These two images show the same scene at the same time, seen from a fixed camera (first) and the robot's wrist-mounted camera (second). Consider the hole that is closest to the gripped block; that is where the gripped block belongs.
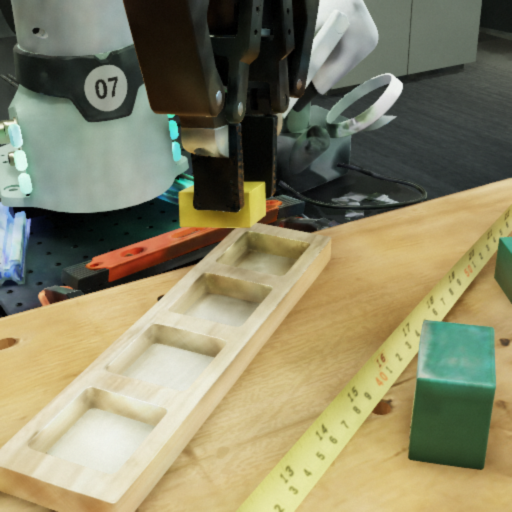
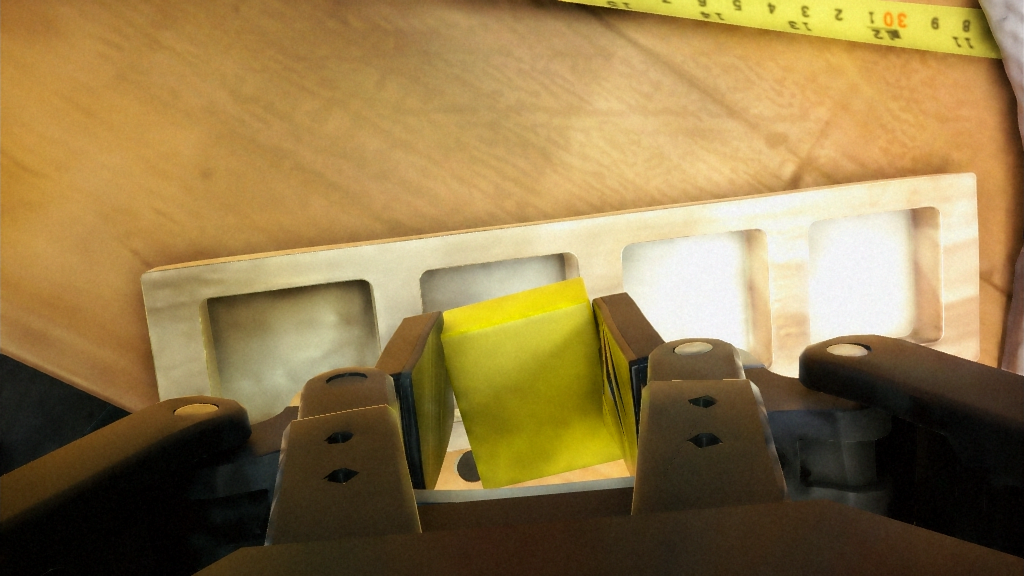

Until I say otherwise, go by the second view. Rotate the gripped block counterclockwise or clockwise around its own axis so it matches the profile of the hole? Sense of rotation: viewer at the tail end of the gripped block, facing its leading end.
Clockwise
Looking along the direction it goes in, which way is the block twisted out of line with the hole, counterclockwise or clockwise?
It's twisted 10° counterclockwise out of line.
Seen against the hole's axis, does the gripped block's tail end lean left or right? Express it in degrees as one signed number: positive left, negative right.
11
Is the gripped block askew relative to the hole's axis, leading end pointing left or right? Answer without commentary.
Right
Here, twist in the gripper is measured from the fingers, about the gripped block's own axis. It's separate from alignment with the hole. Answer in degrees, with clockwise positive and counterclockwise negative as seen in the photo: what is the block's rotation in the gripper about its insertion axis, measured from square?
-10°
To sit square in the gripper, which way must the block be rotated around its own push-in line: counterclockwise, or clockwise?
It must be rotated clockwise, by 10 degrees.
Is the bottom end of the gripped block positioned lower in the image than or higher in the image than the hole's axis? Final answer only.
Higher
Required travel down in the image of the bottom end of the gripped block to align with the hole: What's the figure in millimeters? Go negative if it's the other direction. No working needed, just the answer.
2.0
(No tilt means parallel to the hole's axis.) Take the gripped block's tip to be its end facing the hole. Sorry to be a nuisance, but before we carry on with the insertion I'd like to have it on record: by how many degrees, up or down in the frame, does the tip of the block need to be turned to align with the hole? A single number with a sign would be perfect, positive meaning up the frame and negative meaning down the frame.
-8°
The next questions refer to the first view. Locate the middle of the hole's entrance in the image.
(221, 298)
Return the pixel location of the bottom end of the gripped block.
(224, 221)
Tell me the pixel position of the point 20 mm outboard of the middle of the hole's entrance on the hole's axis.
(219, 260)
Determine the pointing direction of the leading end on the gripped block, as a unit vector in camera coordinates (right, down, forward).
[0.04, 0.97, 0.24]
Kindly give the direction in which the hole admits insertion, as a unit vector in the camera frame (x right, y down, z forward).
[0.02, 0.89, 0.46]
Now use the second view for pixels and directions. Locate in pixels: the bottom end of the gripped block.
(533, 367)
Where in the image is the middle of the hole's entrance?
(506, 337)
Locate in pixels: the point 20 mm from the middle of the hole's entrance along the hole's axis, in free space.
(523, 355)
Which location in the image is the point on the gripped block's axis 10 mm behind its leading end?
(534, 387)
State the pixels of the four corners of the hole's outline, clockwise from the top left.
(417, 271), (576, 250), (590, 399), (436, 424)
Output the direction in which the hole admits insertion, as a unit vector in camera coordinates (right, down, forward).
[-0.20, -0.14, 0.97]
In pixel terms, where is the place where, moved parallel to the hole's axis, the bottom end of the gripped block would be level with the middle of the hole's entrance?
(497, 329)
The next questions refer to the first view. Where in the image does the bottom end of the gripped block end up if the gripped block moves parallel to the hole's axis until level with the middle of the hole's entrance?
(227, 297)
